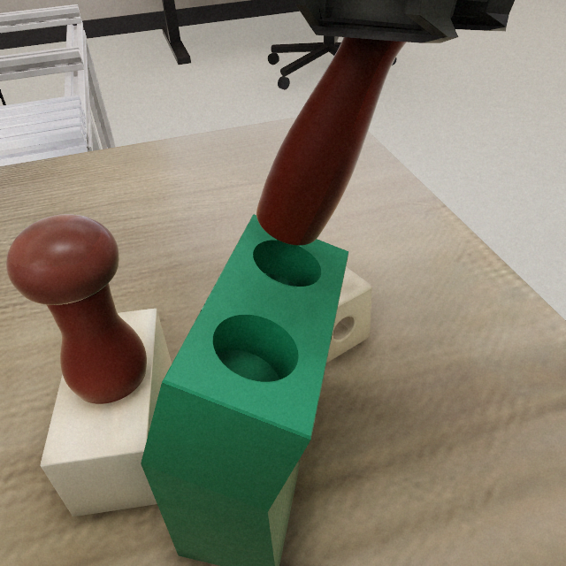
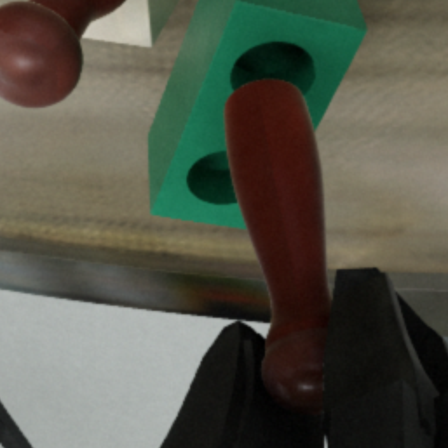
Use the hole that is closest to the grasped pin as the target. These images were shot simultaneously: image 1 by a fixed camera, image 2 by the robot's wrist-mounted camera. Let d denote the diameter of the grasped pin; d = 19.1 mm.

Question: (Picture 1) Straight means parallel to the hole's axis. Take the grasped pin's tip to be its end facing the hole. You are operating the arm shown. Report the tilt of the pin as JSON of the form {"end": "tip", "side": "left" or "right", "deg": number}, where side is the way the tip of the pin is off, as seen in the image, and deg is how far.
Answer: {"end": "tip", "side": "left", "deg": 4}

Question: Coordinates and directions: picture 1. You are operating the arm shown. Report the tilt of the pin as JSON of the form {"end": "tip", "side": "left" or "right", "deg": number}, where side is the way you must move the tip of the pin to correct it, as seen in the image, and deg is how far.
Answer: {"end": "tip", "side": "right", "deg": 4}

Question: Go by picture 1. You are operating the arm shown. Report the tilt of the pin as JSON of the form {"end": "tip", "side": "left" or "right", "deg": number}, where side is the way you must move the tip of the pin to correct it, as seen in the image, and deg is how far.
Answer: {"end": "tip", "side": "right", "deg": 4}

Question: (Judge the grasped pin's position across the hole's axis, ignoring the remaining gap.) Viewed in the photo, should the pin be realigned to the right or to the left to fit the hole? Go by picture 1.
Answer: Right

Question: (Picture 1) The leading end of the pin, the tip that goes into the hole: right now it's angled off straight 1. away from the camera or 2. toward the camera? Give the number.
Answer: 1

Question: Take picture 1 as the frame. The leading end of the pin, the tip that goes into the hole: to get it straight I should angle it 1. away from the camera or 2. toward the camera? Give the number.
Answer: 2
